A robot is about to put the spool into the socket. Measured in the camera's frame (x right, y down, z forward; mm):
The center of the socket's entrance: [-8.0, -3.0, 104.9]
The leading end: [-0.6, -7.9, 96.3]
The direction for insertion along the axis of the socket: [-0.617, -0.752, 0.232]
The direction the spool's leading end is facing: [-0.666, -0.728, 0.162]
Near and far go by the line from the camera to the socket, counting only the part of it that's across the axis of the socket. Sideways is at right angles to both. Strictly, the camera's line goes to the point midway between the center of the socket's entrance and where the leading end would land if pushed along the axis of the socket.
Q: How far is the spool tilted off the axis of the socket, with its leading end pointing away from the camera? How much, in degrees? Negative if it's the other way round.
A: -4
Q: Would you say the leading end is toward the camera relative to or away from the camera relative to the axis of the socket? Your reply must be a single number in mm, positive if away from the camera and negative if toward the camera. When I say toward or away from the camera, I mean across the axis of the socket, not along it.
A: -8.1
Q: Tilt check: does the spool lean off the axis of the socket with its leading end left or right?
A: Left
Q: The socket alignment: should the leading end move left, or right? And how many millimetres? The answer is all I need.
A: Left, 8.8 mm
